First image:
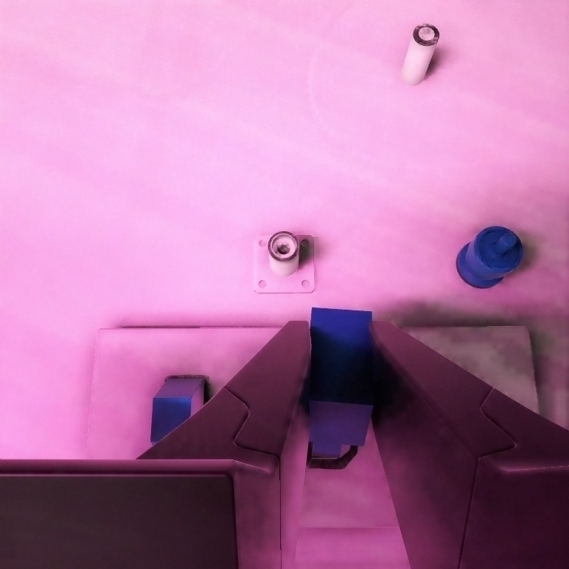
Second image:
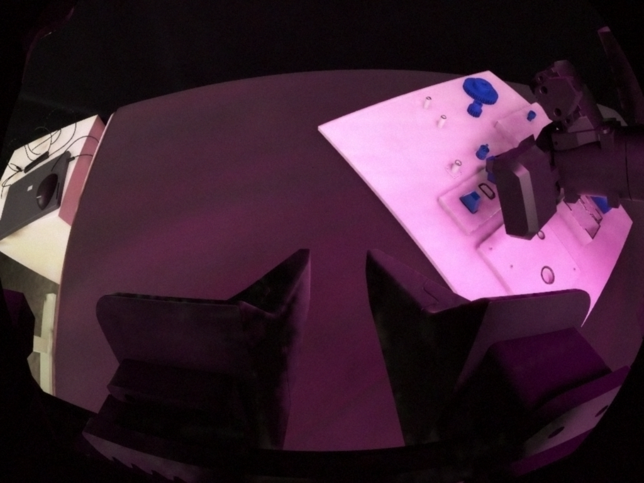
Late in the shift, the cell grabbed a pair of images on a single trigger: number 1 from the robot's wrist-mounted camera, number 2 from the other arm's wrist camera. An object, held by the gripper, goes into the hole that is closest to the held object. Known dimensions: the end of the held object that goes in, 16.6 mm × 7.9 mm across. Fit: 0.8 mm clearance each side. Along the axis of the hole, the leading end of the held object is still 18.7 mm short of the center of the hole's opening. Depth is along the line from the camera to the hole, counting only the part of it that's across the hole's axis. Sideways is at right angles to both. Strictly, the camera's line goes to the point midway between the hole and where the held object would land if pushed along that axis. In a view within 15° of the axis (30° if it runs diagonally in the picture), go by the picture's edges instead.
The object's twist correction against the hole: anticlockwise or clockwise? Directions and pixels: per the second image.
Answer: The twist correction is anticlockwise.
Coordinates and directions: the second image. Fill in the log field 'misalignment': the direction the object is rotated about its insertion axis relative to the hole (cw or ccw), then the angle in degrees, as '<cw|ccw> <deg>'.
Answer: cw 5
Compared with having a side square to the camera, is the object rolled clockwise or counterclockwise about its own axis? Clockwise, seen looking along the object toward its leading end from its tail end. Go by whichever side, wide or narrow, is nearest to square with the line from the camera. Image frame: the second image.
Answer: clockwise
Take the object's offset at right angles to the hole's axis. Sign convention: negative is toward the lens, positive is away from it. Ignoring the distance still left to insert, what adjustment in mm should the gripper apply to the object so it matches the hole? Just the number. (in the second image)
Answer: 0.9
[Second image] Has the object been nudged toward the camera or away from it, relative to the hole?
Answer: Toward it
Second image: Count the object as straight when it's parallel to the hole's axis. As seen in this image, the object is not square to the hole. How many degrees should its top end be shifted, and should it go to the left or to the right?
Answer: 26 degrees, to the right
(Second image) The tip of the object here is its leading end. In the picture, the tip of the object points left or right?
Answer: right
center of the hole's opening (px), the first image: [329, 421]
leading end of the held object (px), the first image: [332, 422]
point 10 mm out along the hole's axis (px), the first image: [332, 421]
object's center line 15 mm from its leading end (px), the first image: [336, 385]
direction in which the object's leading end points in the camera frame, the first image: [0.01, 0.67, 0.74]
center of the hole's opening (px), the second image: [487, 190]
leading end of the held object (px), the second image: [494, 181]
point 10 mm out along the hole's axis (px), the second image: [491, 185]
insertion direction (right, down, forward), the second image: [-0.01, 0.43, 0.90]
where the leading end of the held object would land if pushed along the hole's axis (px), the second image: [487, 191]
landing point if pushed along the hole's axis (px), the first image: [326, 423]
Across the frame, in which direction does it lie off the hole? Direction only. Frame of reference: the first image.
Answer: left
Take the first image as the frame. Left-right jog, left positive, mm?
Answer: -0.8 mm
